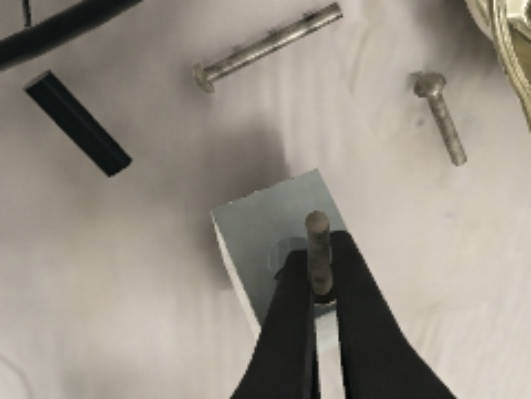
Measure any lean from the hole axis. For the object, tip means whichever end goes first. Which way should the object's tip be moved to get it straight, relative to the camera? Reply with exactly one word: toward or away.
away

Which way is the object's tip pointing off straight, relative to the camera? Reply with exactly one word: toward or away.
toward

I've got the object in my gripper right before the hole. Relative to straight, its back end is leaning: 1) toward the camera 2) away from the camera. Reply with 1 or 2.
2

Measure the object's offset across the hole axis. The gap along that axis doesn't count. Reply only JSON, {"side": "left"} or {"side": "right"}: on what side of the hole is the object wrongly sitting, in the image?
{"side": "right"}

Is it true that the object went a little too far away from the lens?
No

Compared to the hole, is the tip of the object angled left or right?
Right.

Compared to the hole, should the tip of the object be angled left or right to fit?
Left.

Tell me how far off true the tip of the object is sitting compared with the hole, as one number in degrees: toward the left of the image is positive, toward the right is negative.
-3°
